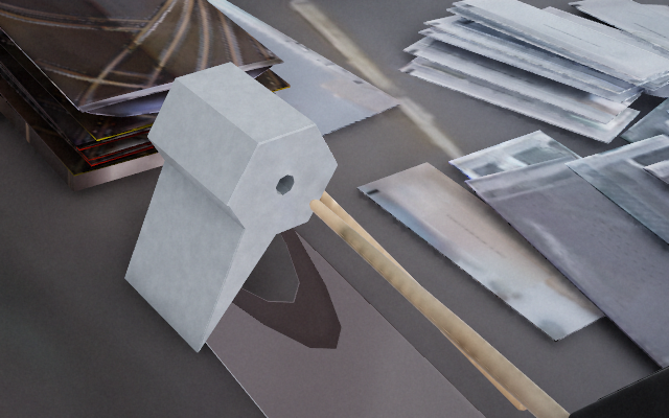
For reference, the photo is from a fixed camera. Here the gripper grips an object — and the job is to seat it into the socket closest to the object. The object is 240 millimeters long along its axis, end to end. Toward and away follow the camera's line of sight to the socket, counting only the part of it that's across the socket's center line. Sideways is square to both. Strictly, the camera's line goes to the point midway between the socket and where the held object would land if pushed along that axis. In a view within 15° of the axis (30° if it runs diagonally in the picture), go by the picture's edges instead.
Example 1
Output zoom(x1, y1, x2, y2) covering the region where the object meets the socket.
zoom(240, 140, 400, 300)
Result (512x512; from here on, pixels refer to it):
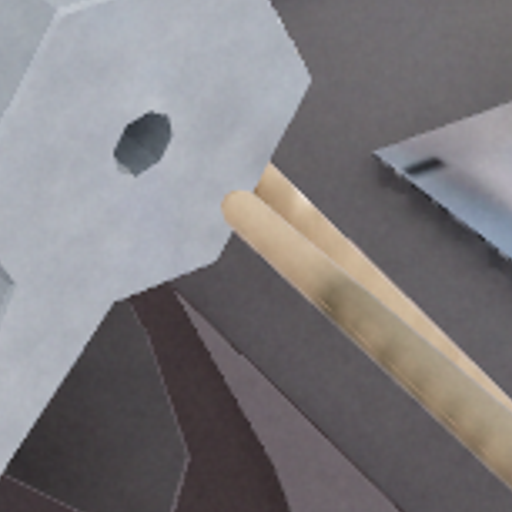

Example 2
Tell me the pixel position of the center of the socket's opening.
(143, 143)

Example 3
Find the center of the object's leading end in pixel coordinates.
(231, 201)

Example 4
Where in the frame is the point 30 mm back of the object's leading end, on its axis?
(454, 399)

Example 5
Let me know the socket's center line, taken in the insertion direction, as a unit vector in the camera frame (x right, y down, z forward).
[-0.62, -0.49, 0.61]

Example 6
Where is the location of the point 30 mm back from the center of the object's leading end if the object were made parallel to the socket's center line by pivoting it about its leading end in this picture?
(473, 393)

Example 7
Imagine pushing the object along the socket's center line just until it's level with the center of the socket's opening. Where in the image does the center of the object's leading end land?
(113, 107)

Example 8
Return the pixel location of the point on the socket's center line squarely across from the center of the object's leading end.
(259, 237)

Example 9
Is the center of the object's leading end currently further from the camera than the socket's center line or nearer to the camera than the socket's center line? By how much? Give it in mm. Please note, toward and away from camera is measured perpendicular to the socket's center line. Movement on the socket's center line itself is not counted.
nearer, 6 mm

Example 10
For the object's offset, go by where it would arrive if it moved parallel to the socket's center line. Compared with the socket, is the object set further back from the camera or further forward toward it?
Further forward

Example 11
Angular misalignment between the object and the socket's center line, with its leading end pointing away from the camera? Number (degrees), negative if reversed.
2.8

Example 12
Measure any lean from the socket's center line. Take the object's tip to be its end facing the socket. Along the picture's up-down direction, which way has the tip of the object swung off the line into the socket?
Upward

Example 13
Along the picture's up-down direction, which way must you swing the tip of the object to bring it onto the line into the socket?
Downward
